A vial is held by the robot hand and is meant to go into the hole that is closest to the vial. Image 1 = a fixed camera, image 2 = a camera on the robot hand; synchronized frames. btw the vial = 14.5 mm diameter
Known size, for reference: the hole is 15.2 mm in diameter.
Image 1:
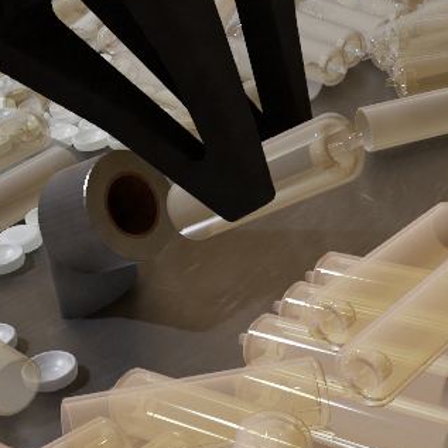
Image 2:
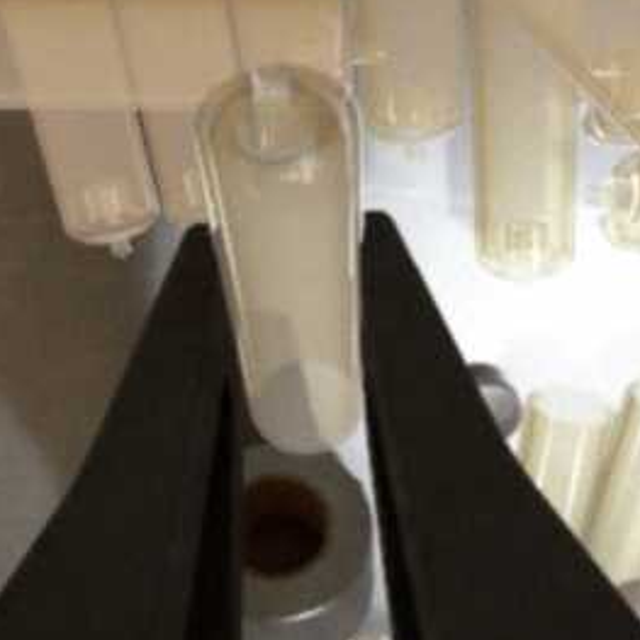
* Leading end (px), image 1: x=191, y=209
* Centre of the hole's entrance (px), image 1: x=132, y=204
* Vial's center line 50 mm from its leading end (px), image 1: x=345, y=144
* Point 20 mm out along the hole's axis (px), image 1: x=184, y=187
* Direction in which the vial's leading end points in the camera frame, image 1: [-0.69, 0.21, 0.69]
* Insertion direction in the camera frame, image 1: [-0.72, 0.15, 0.67]
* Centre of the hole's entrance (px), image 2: x=276, y=524
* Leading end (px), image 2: x=307, y=403
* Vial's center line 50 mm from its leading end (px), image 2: x=272, y=107
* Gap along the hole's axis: 26 mm
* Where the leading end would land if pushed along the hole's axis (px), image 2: x=318, y=497
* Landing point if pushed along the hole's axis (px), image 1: x=123, y=230
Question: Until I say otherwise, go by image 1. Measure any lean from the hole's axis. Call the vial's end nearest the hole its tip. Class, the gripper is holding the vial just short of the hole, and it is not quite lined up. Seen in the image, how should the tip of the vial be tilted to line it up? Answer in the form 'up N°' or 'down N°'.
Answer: up 4°
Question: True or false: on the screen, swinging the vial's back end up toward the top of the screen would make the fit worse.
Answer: True
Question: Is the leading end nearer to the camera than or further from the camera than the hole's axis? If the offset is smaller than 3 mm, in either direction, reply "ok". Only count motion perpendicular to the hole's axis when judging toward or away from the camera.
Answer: Nearer
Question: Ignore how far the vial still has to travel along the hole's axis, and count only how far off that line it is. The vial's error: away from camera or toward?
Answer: Toward the camera.
